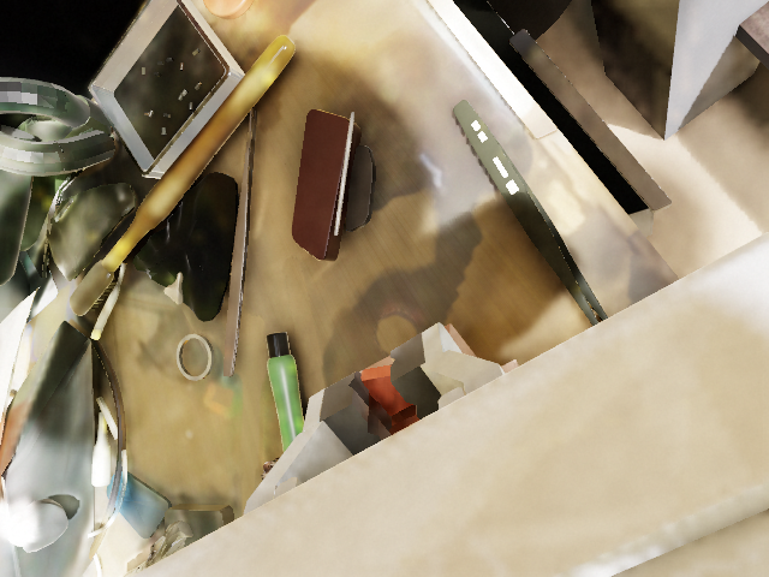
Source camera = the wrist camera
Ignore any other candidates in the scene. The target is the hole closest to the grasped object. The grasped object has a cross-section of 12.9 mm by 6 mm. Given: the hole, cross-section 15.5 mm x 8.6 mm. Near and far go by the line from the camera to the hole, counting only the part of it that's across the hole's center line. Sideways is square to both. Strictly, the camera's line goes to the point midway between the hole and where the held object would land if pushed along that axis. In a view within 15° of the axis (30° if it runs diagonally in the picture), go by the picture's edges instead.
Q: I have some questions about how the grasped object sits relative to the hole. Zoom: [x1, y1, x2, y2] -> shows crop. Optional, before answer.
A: [350, 330, 480, 460]
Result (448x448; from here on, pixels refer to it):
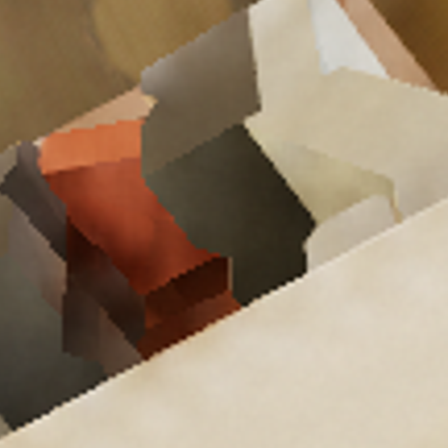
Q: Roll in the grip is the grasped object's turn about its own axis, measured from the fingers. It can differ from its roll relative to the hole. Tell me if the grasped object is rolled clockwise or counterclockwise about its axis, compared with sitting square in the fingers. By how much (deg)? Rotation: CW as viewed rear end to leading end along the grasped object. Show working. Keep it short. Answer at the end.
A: Across its leading end, its midline runs from (138, 282) to (267, 213)
Square in the fingers, that would run from (138, 288) to (267, 207)
So it's rolled about 6° clockwise
Final answer: Clockwise, 6°
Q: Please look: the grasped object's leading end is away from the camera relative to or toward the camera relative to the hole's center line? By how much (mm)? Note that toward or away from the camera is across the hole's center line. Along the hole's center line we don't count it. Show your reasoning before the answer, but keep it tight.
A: Leading end at (202, 248), hole at (204, 266)
Gap along the axis ≈ 3.2 mm
Pushed straight in, it lands at (225, 275)
Its miss has a component of 21.0 px toward the camera
Scale that way ≈ 6.43 px/mm
Offset = 21.0 / 6.43 = 3.3 mm
Final answer: Toward, 3.3 mm
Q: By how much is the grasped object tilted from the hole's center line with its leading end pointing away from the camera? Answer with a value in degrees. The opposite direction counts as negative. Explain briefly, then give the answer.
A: If it were straight, the grasped object would be seen about 61° from end-on
It's seen about 59° from end-on
Its rear end leans 61 - 59 = 2° toward the camera, so its leading end points away from the camera
Final answer: +2
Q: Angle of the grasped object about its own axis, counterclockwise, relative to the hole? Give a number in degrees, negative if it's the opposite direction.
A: +3
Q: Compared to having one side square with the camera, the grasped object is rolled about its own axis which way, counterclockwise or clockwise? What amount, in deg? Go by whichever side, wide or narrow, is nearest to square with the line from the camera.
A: Clockwise, 28°
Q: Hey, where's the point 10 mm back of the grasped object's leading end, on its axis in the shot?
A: (124, 162)
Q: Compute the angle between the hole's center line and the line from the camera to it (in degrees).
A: 60°
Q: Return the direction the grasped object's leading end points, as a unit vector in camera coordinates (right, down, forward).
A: [0.60, 0.72, 0.35]
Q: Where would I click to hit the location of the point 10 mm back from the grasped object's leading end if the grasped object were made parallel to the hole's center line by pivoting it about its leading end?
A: (125, 159)
